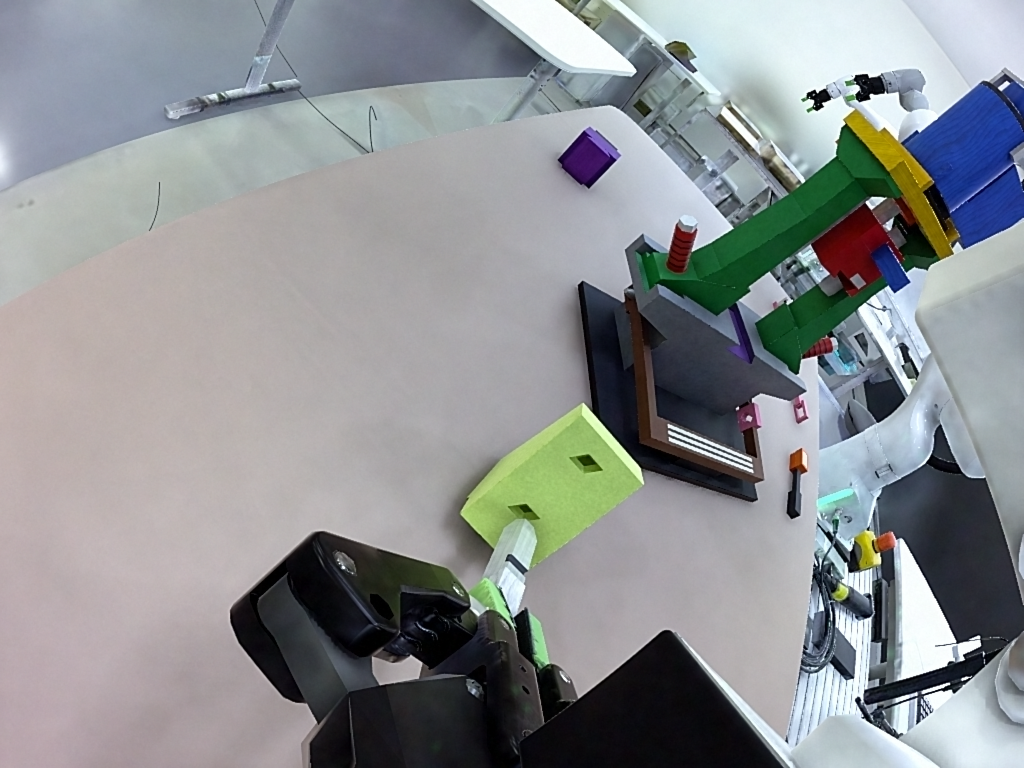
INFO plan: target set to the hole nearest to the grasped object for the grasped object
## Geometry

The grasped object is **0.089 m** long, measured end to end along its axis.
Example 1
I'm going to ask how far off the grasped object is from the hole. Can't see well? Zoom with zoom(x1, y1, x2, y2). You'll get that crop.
zoom(480, 490, 580, 590)
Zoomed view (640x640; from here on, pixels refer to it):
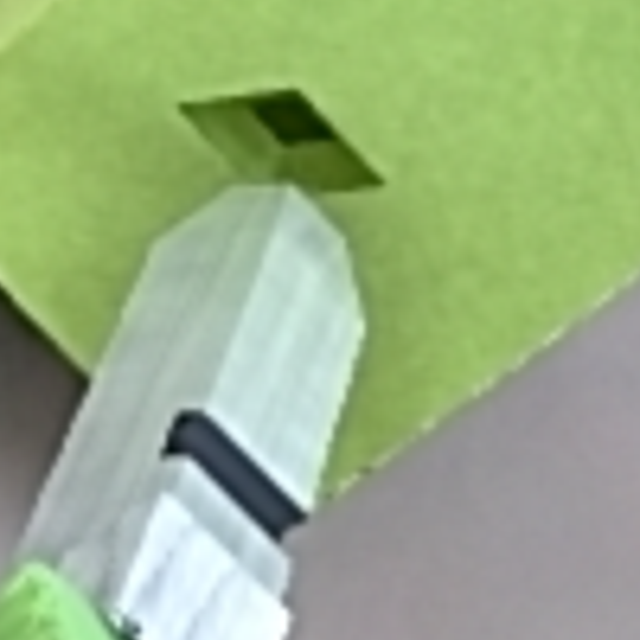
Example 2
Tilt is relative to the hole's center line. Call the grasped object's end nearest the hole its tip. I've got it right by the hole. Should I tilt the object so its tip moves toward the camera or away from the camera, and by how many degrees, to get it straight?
Tip away from the camera, 3°
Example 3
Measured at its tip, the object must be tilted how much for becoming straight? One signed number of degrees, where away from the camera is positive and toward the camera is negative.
+3°
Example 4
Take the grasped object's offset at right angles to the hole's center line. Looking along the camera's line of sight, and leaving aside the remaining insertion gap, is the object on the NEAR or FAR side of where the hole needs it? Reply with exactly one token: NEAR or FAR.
FAR
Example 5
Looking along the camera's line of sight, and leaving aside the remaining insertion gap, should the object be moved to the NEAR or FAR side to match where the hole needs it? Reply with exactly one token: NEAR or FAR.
NEAR
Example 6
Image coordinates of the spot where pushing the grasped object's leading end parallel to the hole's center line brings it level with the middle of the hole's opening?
[296, 182]
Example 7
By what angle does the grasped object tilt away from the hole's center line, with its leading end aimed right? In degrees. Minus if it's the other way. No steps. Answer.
+1
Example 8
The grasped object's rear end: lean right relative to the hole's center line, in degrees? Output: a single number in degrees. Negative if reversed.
-1
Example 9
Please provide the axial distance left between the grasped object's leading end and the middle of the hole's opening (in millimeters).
5.7 mm
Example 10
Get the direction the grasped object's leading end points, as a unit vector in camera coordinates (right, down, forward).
[0.19, -0.22, 0.96]
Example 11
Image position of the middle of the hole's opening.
[281, 145]
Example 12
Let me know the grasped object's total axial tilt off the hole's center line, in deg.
3°
